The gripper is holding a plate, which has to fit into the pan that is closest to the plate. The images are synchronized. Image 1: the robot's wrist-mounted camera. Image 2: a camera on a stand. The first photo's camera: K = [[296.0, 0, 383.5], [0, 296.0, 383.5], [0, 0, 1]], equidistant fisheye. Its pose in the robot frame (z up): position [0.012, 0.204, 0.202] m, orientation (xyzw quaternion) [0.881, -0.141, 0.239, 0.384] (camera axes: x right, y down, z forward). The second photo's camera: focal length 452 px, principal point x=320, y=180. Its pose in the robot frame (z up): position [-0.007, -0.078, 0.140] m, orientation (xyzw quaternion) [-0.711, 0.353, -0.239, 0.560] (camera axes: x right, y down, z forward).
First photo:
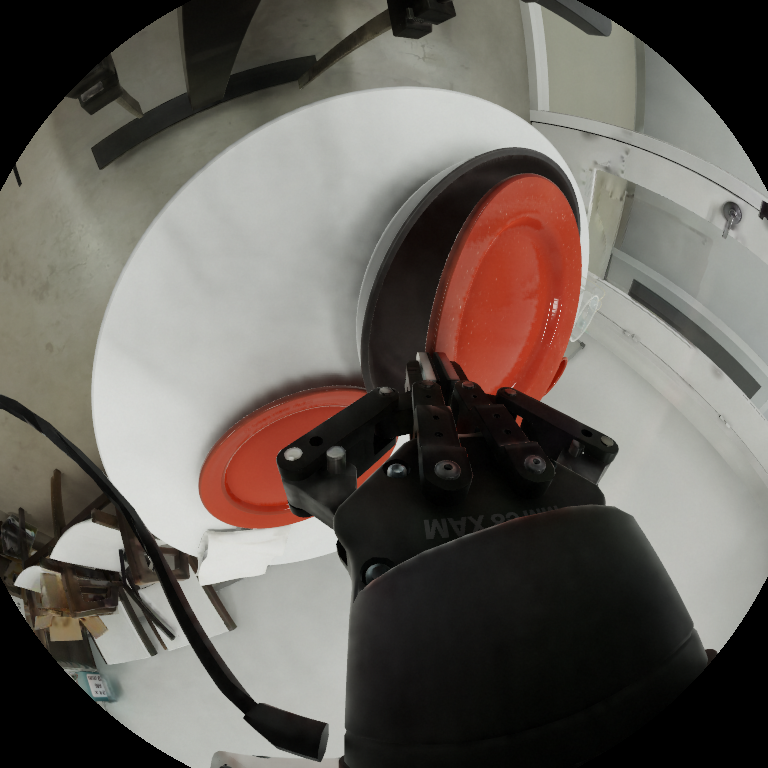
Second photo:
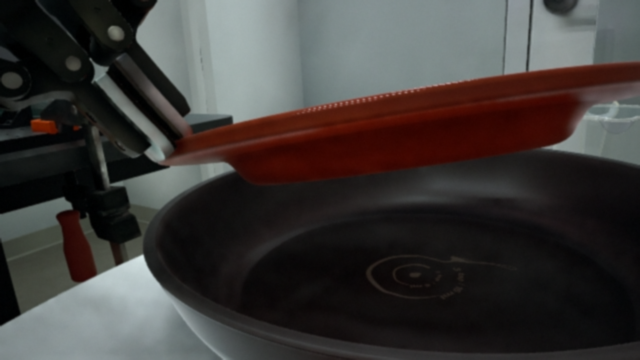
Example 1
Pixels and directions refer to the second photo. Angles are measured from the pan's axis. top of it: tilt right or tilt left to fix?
right
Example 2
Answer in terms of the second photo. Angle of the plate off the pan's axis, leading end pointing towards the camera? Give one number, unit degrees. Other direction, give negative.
11
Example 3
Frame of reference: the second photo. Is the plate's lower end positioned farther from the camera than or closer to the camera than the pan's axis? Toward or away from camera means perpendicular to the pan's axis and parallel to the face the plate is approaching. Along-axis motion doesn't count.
Closer
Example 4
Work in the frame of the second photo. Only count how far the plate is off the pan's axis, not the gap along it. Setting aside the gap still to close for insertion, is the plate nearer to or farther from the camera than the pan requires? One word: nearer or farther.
nearer
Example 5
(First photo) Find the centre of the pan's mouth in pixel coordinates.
x=502, y=310
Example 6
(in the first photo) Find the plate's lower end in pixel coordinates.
x=510, y=319
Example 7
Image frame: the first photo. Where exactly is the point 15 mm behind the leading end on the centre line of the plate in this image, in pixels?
x=524, y=324
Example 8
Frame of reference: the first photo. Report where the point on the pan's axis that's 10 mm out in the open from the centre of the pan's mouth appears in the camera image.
x=509, y=315
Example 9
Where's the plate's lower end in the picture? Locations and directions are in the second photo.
x=399, y=164
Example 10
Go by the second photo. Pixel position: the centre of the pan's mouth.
x=421, y=193
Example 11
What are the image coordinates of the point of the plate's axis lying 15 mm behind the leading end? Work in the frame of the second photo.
x=396, y=138
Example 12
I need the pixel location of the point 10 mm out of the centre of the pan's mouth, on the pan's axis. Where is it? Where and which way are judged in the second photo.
x=421, y=177
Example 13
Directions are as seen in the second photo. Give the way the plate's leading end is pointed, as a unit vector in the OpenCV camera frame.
[0.15, 0.99, 0.04]
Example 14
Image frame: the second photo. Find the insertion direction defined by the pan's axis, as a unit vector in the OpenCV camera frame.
[0.06, 0.96, 0.26]
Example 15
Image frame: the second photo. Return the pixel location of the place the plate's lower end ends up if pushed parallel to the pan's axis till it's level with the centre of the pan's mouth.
x=400, y=198
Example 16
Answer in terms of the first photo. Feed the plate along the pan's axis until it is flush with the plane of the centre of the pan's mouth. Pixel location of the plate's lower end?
x=494, y=308
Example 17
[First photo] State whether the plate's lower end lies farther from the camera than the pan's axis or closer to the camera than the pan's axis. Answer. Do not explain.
Closer
